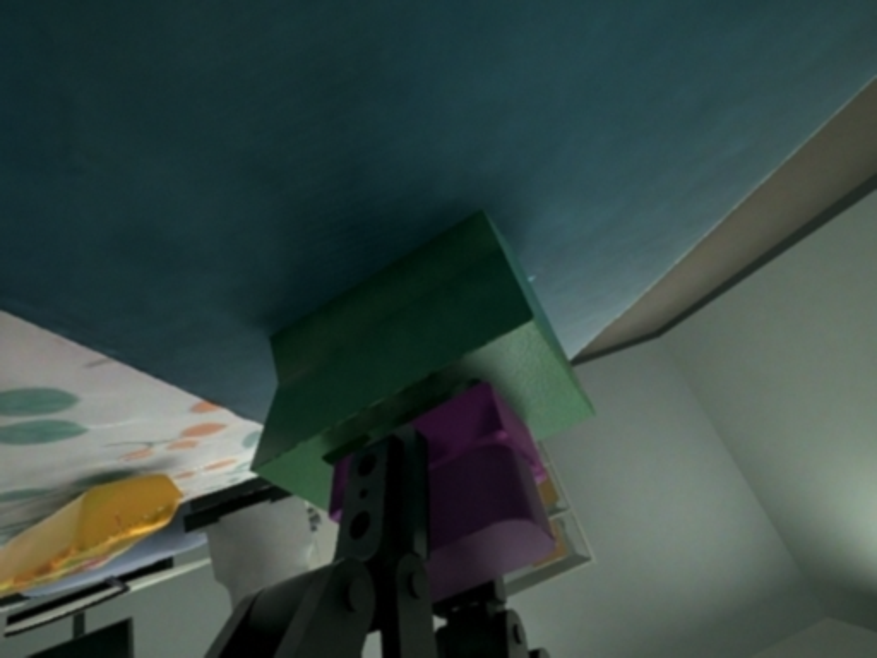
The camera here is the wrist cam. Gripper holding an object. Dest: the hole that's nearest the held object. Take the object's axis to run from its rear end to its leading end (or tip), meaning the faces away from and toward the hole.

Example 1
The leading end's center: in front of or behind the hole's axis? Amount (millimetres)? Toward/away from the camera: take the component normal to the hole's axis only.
0.8 mm in front
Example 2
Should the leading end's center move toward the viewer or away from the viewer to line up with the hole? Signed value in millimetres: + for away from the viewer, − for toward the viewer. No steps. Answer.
0.8
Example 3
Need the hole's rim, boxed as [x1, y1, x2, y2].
[318, 375, 524, 496]
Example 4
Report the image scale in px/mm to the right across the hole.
2.8
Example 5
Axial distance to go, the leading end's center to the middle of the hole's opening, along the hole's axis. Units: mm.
2.3 mm
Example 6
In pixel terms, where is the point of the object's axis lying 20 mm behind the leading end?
(438, 500)
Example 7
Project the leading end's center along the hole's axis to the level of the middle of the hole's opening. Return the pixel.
(431, 442)
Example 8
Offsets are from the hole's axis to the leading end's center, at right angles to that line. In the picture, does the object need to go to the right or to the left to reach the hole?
It needs to go to the left.
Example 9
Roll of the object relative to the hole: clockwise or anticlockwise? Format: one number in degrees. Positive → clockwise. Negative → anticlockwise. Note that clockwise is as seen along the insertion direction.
0
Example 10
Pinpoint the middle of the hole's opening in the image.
(421, 444)
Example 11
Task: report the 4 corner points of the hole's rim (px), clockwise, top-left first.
(318, 457), (476, 375), (524, 430), (379, 496)
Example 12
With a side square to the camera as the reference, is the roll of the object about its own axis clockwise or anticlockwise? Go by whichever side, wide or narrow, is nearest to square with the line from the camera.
Anticlockwise
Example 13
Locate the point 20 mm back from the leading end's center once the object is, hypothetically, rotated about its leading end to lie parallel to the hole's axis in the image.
(436, 501)
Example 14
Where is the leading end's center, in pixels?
(431, 447)
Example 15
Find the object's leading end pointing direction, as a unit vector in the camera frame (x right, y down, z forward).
[-0.11, -0.59, 0.80]
